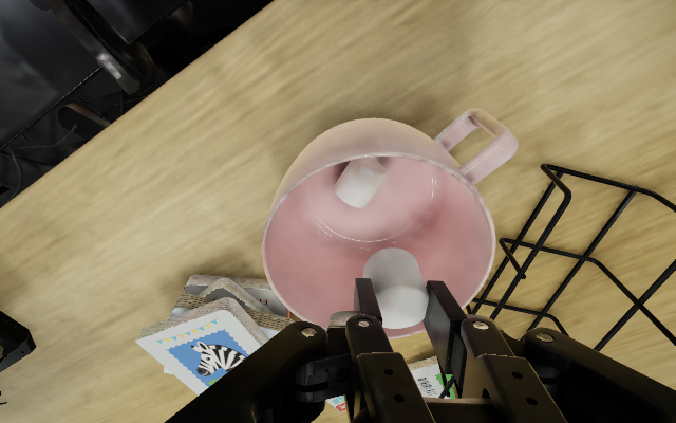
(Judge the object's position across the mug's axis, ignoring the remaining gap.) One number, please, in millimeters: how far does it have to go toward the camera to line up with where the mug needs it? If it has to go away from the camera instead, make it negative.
-4.6 mm

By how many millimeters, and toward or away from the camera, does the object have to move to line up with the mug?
4.6 mm away from the camera.

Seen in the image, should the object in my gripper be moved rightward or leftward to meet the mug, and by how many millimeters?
Leftward, 6.1 mm

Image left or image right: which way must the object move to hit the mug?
Image left

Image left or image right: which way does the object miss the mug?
Image right

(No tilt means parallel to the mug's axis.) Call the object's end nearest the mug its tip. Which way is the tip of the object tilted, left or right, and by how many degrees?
Left, 2 degrees

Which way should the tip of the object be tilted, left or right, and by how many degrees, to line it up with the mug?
Right, 2 degrees

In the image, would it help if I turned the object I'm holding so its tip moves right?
Yes
